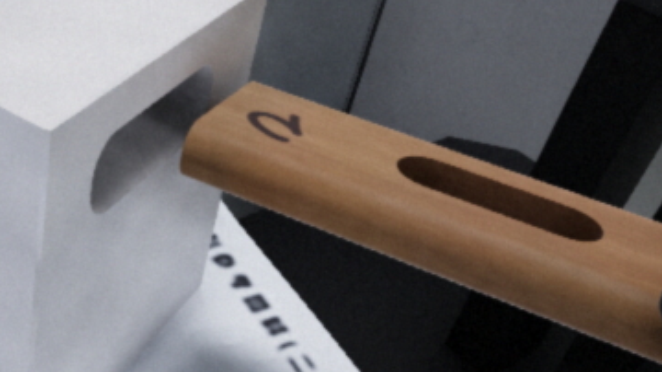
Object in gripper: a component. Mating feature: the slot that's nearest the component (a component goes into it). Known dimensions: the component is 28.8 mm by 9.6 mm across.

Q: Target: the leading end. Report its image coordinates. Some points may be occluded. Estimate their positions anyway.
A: (220, 125)
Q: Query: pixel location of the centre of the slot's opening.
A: (155, 137)
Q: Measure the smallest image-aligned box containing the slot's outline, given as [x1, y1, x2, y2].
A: [90, 66, 212, 213]
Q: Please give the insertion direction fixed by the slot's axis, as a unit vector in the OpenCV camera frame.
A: [-0.84, -0.44, 0.32]
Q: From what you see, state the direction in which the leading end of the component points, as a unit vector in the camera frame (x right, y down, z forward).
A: [-0.88, -0.37, 0.31]
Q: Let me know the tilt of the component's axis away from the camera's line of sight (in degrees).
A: 71.9
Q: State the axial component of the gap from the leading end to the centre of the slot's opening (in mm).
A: 4.4
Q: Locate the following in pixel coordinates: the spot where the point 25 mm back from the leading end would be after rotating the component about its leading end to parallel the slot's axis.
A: (357, 190)
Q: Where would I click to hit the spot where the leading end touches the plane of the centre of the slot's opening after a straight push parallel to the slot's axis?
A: (197, 115)
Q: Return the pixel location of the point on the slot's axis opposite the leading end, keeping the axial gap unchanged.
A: (179, 148)
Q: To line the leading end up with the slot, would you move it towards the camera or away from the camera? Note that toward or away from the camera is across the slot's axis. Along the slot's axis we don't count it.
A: Towards
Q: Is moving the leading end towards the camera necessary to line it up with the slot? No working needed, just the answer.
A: Yes
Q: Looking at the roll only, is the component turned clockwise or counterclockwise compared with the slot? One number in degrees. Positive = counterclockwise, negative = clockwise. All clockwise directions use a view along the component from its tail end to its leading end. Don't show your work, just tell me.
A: -8.2
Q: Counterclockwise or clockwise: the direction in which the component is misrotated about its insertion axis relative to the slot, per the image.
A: clockwise
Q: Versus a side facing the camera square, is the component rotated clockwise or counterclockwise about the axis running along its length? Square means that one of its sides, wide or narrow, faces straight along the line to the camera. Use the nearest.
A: Counterclockwise
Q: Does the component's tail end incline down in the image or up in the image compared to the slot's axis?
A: Up
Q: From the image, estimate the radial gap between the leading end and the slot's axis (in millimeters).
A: 13.8
